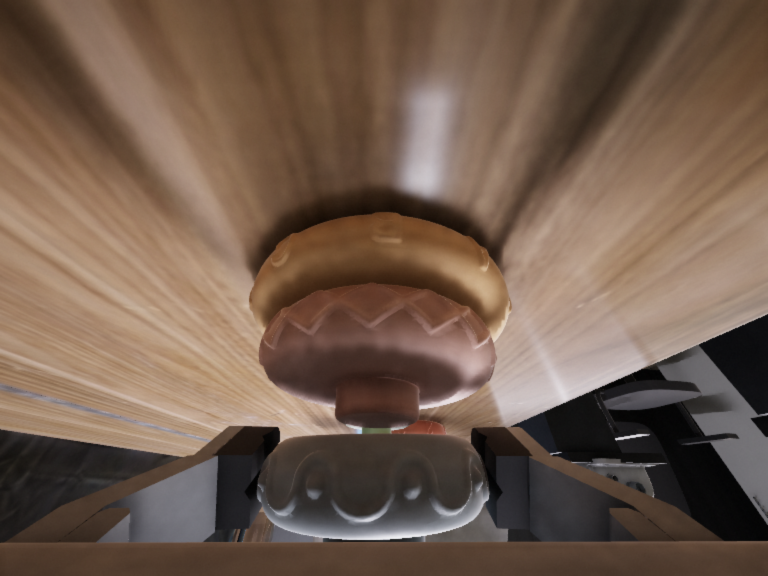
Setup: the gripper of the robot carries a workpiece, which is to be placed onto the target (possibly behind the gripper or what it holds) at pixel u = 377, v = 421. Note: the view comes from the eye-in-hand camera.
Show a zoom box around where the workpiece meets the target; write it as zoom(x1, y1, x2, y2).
zoom(170, 266, 480, 576)
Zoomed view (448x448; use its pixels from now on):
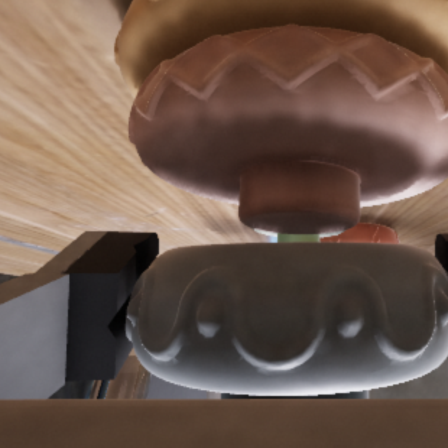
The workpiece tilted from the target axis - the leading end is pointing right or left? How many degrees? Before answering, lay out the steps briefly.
Leading end at (296, 248)
20 mm back along its center line: (295, 376)
If it were straight, that would be at (292, 378)
The difference has a component of 2.6 px right
At about 5.55 px/mm, that's 2.6 / 5.55 = 0.5 mm
Its back end leans asin(0.5 / 20) = 1° that way, so its leading end points left
=> Left, 1°
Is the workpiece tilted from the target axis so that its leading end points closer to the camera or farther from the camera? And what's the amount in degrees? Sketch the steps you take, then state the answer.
If it were straight, the workpiece would be seen about 83° from end-on
It's seen about 88° from end-on
Its back end leans 88 - 83 = 5° farther from the camera, so its leading end points closer to the camera
=> Closer, 5°
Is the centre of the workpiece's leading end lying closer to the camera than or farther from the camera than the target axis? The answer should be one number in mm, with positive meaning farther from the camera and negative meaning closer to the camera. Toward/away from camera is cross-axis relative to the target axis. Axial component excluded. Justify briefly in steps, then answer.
Leading end at (296, 248), target at (299, 224)
Gap along the axis ≈ 3.7 mm
Pushed straight on, it lands at (297, 229)
Its miss has a component of 4.4 px farther from the camera
Scale that way ≈ 0.93 px/mm
Offset = 4.4 / 0.93 = 4.7 mm
=> 4.7
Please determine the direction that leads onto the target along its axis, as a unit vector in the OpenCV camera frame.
[0.01, -0.78, 0.63]
